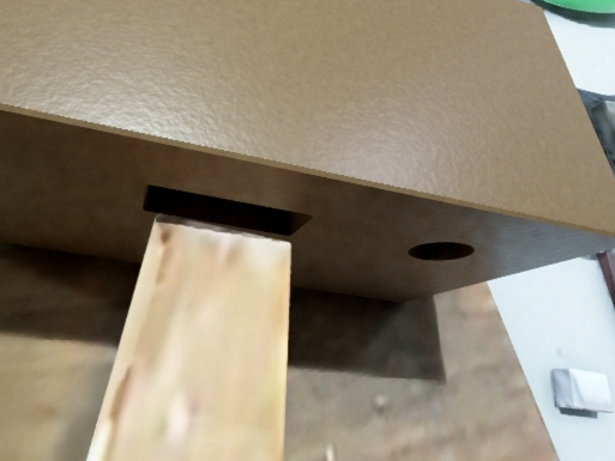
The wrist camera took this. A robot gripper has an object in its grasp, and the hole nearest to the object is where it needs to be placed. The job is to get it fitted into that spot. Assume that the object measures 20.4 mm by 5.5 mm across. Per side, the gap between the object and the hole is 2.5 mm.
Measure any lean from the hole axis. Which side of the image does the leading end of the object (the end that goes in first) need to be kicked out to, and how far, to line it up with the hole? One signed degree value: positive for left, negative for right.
1.9°

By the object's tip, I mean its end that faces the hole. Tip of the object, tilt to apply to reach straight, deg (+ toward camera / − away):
8.3°

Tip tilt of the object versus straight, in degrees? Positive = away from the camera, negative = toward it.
+8.3°
